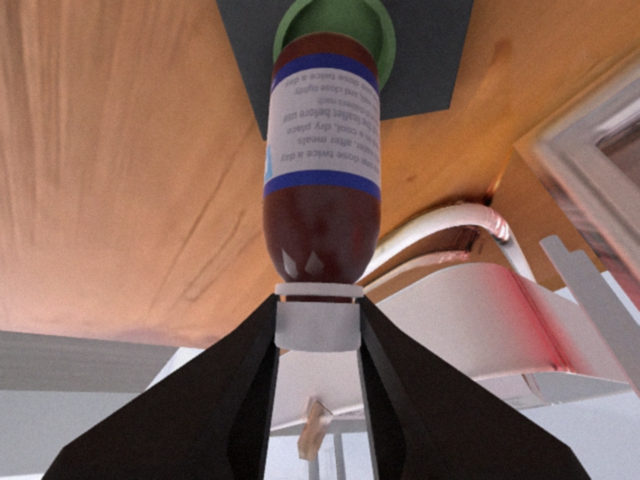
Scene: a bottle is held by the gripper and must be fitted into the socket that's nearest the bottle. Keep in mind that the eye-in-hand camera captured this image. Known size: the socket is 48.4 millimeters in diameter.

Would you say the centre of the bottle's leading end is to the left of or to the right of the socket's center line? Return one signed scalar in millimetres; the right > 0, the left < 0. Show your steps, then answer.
Leading end at (325, 73), socket at (334, 61)
Gap along the axis ≈ 10.5 mm
Pushed straight in, it lands at (323, 62)
Its miss has a component of 11.3 px to the left
Scale that way ≈ 2.25 px/mm
Offset = 11.3 / 2.25 = 5.0 mm
=> -5.0
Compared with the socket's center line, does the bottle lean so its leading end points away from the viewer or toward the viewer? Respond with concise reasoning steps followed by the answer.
Leading end at (325, 73)
50 mm back along its center line: (322, 181)
If it were straight, that would be at (339, 143)
The difference has a component of 39.9 px away from the viewer
At about 2.18 px/mm, that's 39.9 / 2.18 = 18.3 mm
Its back end leans asin(18.3 / 50) = 21° that way, so its leading end points toward the viewer
=> toward
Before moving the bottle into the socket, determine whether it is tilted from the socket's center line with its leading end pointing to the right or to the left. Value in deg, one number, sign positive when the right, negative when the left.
12
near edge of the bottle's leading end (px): (309, 29)
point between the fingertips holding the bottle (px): (317, 305)
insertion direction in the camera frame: [-0.08, -0.80, 0.59]
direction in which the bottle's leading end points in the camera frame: [0.03, -0.98, 0.22]
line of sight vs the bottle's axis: 48°
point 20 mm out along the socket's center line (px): (340, 82)
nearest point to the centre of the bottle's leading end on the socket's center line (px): (337, 71)
